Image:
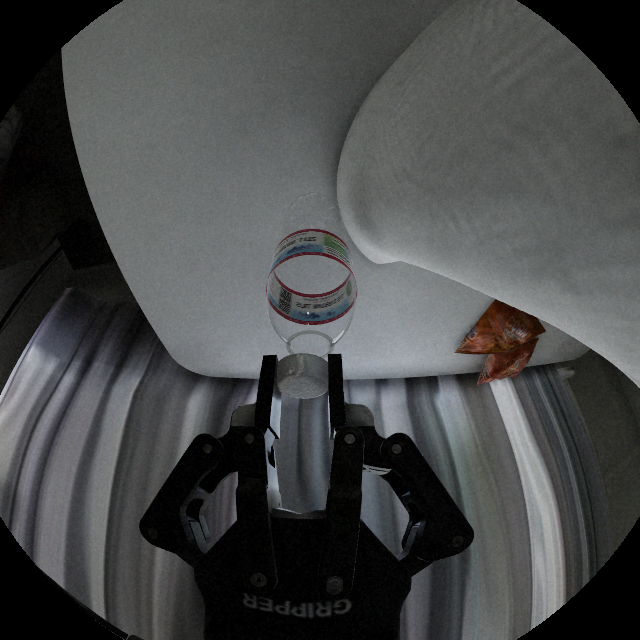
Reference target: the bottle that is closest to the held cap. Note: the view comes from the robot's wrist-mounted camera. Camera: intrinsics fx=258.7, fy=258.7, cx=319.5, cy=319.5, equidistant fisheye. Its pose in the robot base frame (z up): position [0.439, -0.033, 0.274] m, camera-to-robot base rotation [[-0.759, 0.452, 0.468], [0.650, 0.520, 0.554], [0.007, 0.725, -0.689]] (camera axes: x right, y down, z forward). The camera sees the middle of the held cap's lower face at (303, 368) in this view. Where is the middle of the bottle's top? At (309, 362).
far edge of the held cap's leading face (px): (303, 381)
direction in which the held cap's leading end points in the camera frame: [-0.02, -0.73, 0.68]
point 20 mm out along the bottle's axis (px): (309, 394)
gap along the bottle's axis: 6.0 mm
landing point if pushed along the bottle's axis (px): (303, 358)
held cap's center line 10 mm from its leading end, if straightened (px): (302, 384)

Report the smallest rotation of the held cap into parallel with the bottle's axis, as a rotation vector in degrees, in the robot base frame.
[1, 0, 0]

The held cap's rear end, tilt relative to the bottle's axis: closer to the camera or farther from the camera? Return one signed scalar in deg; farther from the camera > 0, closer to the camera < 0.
0.7

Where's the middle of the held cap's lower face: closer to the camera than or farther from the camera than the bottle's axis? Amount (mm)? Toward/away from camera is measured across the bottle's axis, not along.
closer, 2.8 mm

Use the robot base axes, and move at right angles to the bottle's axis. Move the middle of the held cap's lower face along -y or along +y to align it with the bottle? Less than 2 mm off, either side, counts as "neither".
+y

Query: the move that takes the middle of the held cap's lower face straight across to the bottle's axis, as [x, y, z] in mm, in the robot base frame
[-0.6, 4.4, 0.0]

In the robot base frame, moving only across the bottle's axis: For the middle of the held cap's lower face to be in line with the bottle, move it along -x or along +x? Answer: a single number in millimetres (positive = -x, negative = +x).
0.6
